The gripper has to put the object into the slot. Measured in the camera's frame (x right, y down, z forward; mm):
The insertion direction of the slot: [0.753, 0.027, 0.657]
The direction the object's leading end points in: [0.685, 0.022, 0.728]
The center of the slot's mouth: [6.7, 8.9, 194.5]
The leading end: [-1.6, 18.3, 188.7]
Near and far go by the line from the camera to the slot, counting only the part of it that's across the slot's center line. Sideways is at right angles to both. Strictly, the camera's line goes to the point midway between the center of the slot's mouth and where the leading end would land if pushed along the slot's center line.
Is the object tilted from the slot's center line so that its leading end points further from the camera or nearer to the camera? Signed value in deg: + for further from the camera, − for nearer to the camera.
+5.6
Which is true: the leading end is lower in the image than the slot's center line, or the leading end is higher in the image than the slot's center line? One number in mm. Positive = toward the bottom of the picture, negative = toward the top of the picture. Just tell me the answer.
+9.6
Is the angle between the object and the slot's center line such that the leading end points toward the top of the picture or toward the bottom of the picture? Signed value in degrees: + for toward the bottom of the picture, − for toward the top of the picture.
-0.6
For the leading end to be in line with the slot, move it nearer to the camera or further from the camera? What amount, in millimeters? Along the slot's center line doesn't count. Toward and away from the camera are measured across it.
nearer, 1.8 mm
